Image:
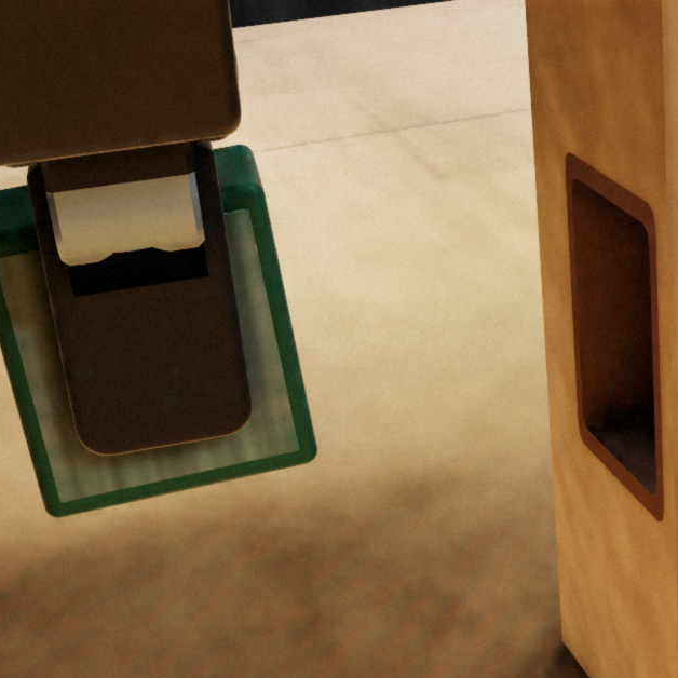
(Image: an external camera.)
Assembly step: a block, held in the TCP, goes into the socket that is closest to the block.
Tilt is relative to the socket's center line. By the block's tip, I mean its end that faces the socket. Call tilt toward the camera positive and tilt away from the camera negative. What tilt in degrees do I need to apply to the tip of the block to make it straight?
-9°
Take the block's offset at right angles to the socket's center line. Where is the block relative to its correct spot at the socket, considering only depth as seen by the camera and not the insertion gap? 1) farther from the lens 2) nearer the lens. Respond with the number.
1
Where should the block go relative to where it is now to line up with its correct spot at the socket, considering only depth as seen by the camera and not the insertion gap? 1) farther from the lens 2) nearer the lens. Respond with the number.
2
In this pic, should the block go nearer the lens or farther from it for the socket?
Nearer
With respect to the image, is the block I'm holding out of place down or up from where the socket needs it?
up
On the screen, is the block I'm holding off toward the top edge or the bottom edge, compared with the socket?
top
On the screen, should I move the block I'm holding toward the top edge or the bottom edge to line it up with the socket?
bottom
